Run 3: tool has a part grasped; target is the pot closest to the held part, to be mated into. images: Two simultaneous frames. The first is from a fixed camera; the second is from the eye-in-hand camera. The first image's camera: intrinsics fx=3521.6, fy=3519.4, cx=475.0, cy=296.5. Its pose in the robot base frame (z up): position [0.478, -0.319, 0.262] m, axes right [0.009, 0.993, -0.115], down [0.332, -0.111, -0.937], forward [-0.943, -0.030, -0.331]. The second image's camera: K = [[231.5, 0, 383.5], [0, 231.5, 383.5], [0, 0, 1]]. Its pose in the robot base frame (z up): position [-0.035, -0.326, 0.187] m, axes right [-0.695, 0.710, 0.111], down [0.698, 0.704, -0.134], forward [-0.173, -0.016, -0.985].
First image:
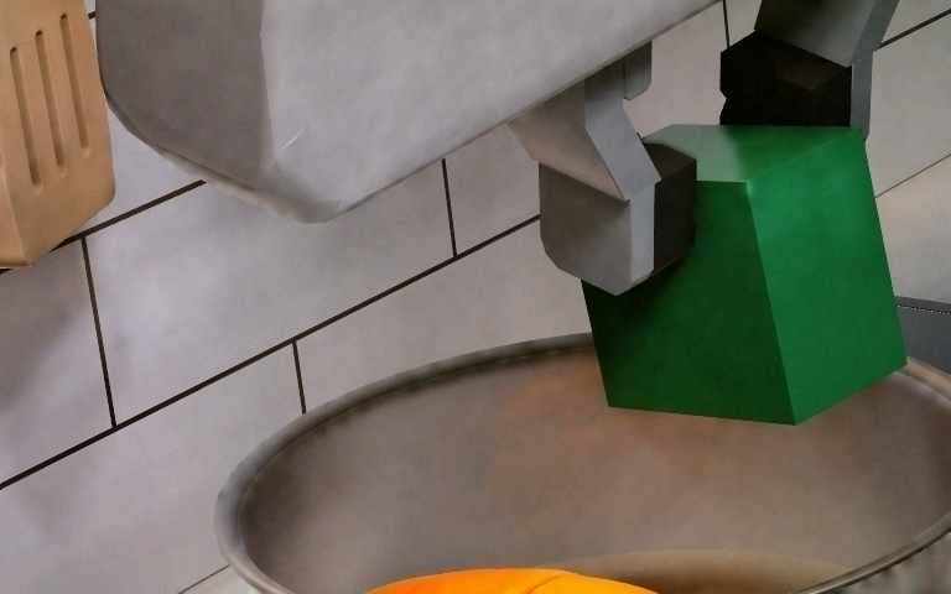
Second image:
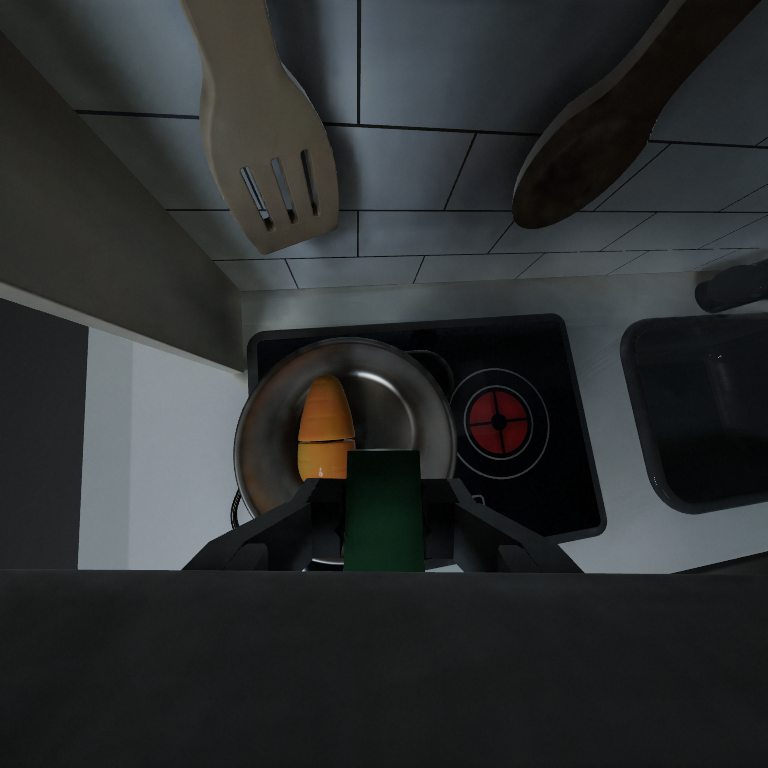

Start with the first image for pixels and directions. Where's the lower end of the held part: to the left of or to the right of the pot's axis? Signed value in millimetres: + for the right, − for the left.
+24.3
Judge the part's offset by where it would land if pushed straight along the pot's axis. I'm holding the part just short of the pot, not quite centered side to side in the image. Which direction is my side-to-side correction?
Leftward.
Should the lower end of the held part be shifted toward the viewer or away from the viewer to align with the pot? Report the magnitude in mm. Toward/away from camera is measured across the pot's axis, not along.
away, 4.8 mm
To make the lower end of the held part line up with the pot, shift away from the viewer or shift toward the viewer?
away
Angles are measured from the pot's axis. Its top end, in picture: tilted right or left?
left
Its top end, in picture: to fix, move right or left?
right
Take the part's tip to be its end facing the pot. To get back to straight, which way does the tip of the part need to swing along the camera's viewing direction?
Away from the camera
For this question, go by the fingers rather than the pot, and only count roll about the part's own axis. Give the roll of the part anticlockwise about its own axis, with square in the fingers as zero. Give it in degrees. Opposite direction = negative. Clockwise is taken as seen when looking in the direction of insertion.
+1
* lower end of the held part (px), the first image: (756, 386)
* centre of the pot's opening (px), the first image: (603, 465)
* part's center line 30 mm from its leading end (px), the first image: (717, 197)
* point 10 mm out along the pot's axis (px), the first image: (596, 405)
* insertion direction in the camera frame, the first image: [0.11, 0.94, 0.33]
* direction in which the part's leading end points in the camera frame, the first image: [0.22, 0.94, 0.26]
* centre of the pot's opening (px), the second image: (351, 443)
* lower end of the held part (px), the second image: (377, 490)
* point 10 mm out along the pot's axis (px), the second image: (350, 445)
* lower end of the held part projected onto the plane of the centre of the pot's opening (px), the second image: (375, 482)
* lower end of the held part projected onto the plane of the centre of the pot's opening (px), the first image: (763, 461)
